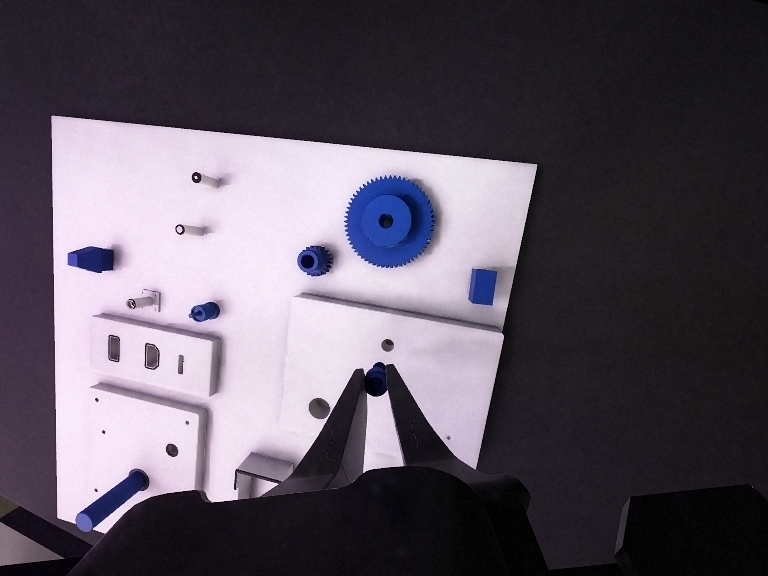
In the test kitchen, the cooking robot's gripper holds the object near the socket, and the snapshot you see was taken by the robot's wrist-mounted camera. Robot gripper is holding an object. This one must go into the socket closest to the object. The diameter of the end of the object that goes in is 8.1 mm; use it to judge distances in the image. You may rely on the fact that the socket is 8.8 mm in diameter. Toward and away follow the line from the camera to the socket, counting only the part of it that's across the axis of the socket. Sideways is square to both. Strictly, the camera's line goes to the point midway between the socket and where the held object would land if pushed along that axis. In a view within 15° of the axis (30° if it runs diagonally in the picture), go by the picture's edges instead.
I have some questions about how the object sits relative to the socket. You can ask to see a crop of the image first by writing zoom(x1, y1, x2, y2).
zoom(340, 290, 440, 390)
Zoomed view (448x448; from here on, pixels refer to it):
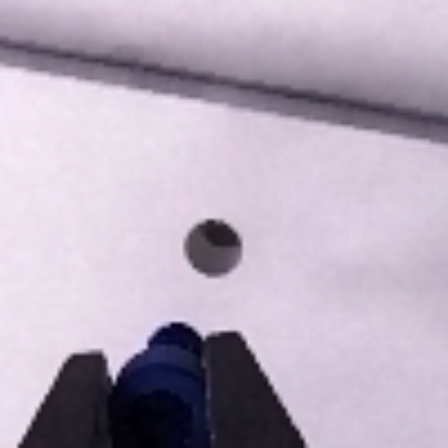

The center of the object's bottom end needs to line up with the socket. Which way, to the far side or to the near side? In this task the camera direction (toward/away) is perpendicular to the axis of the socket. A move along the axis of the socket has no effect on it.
near side

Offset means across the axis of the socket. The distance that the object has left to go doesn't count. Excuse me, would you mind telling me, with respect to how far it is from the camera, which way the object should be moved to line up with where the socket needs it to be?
Nearer the camera

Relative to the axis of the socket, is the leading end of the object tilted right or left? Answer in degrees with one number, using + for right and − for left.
-3

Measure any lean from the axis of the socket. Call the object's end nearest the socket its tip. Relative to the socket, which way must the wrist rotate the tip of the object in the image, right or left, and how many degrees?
Right, 3 degrees

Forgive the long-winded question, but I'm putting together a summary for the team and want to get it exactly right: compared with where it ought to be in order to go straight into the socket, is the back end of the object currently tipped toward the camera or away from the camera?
Toward

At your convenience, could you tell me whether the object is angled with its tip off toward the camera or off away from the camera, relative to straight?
Away
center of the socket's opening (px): (213,248)
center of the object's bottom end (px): (176,351)
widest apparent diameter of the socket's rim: 58 px
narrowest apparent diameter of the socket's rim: 54 px
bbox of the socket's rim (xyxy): [185, 220, 242, 276]
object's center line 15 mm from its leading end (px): (168,385)
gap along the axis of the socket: 31.0 mm
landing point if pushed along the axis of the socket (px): (208,273)
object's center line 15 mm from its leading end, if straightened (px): (156,401)
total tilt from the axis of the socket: 10°
